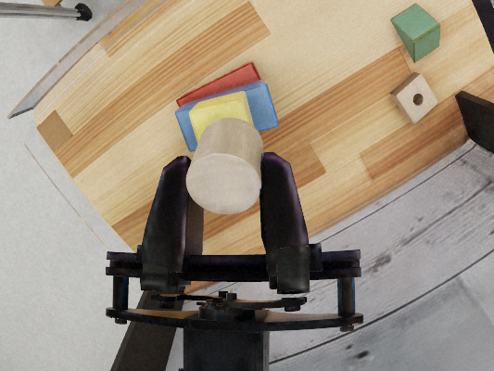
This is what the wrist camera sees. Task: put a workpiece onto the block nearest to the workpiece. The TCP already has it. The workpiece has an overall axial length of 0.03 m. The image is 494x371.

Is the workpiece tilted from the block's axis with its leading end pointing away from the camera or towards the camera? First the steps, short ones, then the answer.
If it were straight, the workpiece would be seen about 18° from end-on
It's seen about 31° from end-on
Its tail end leans 31 - 18 = 13° away from the camera, so its leading end points towards the camera
=> Towards
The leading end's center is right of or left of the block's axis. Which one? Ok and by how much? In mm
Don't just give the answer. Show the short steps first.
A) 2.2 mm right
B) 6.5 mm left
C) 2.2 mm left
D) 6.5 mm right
Leading end at x=231, y=145, block at x=222, y=131
Gap along the axis ≈ 28.4 mm
Pushed straight on, it lands at x=235, y=129
Its miss has a component of 12.4 px right
Scale that way ≈ 1.9 px/mm
Offset = 12.4 / 1.9 = 6.5 mm
=> D
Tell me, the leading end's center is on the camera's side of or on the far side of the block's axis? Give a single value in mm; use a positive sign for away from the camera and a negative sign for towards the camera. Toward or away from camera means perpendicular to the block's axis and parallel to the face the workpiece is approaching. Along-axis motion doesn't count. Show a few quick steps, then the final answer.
Leading end at x=231, y=145, block at x=222, y=131
Gap along the axis ≈ 28.4 mm
Pushed straight on, it lands at x=235, y=129
Its miss has a component of 5.6 px towards the camera
Scale that way ≈ 1.83 px/mm
Offset = 5.6 / 1.83 = 3.1 mm
=> -3.1
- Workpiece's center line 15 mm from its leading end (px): x=227, y=164
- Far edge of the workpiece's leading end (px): x=222, y=170
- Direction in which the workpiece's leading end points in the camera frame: [0.10, -0.55, 0.83]
